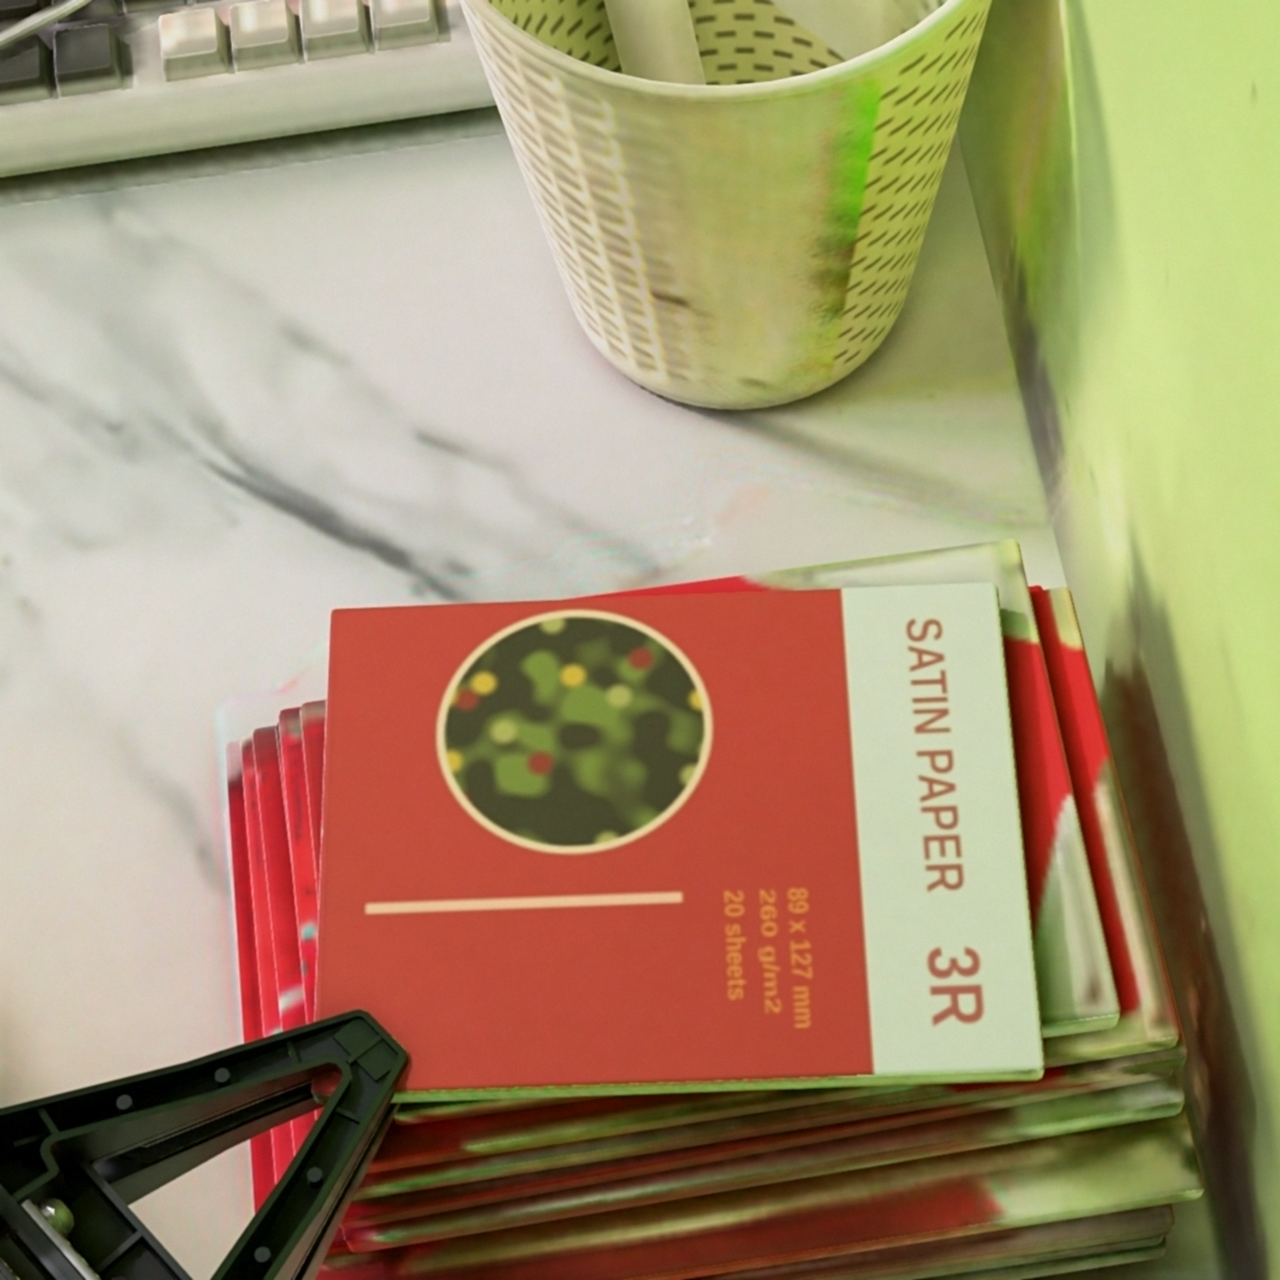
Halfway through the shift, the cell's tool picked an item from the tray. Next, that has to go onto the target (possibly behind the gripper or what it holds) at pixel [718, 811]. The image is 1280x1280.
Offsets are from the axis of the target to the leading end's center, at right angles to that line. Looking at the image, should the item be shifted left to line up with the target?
No

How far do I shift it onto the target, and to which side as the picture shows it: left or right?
10.1 mm to the right

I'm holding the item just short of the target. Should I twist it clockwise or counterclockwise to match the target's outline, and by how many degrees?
Counterclockwise, 6 degrees.

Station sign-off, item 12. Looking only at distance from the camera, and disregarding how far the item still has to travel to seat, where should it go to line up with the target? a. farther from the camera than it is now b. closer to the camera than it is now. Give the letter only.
a

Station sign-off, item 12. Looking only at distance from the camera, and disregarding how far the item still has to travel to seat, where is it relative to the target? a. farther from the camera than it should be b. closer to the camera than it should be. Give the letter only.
b
